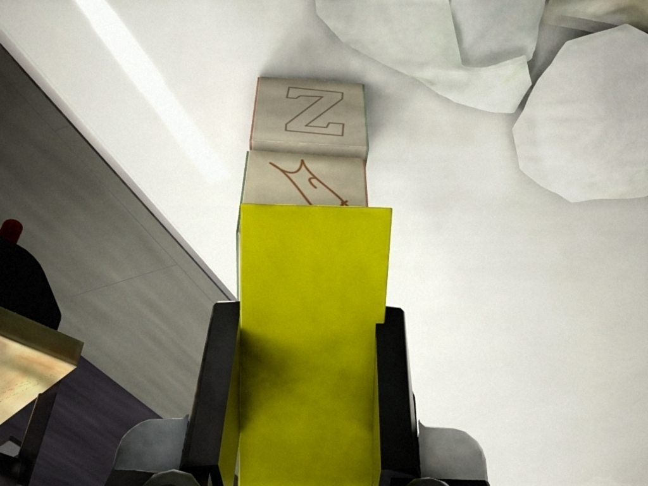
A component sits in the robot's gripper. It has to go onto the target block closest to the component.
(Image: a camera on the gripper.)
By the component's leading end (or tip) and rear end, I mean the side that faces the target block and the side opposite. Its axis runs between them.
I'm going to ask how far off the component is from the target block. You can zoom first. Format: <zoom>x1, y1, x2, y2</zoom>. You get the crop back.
<zoom>130, 136, 480, 486</zoom>
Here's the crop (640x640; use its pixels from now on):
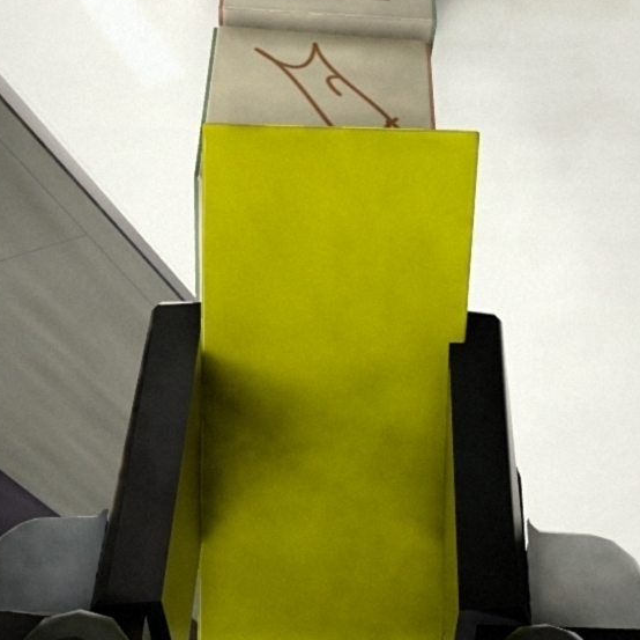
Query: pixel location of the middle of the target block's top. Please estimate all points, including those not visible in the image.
(310, 261)
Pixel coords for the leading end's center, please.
(334, 329)
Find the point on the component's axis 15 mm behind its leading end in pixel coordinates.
(330, 422)
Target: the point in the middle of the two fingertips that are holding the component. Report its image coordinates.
(333, 351)
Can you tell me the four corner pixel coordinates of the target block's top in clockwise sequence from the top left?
(191, 176), (443, 192), (411, 334), (193, 322)
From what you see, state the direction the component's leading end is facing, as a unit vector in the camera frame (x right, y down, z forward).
[0.01, -0.61, 0.79]
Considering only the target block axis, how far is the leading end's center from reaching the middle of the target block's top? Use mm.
12.6 mm
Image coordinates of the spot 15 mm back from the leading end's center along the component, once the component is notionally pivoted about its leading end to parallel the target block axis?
(332, 436)
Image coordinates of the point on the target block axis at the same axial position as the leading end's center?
(307, 339)
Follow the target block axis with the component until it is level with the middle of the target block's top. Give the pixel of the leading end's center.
(335, 251)
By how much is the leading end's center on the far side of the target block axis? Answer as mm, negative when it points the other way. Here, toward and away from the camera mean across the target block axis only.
-2.2
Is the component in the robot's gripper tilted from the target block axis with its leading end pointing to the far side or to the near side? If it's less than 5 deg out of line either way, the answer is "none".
Far side
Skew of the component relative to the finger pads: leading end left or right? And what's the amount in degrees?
Left, 1.3 deg
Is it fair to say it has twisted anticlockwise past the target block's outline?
Yes
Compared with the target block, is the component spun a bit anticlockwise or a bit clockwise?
anticlockwise
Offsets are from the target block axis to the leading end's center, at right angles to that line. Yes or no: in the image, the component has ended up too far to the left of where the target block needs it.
No
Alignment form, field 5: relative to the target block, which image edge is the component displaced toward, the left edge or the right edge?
Right edge
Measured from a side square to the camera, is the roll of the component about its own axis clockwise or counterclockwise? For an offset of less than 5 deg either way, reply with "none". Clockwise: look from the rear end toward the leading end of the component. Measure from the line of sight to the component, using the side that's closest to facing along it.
none
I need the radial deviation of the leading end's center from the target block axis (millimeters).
3.9 mm
